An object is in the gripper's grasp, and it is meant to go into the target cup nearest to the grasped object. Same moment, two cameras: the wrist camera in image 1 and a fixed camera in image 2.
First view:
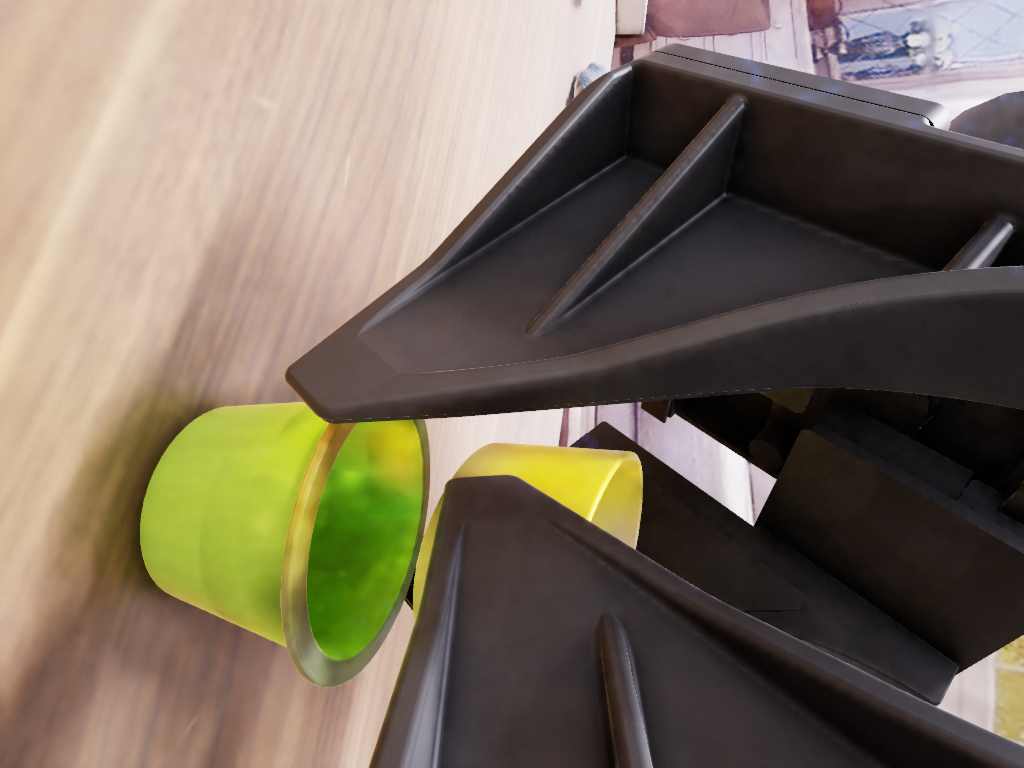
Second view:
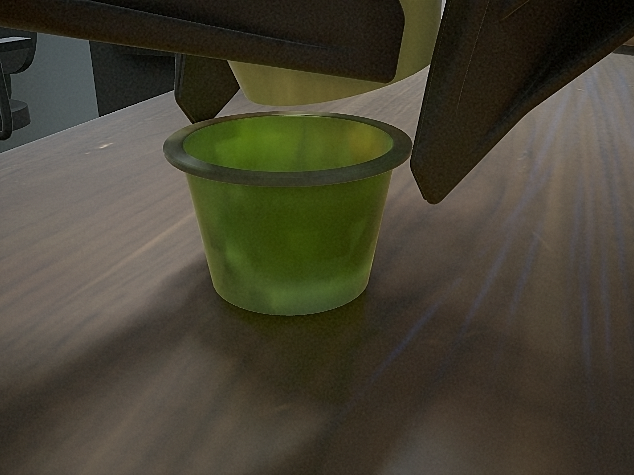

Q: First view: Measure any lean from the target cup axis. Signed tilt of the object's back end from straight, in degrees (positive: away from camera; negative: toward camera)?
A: -11°
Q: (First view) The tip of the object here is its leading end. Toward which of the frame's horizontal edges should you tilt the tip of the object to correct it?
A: Toward the bottom edge
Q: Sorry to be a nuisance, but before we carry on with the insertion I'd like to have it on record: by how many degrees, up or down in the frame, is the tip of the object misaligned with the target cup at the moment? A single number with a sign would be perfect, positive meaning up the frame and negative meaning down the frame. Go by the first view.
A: +9°
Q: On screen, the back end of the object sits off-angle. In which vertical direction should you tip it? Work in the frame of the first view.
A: Up
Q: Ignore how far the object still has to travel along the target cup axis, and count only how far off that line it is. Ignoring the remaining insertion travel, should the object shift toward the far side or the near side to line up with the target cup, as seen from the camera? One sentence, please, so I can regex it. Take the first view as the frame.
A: It should shift toward the near side.
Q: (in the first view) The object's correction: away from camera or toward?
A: Toward the camera.
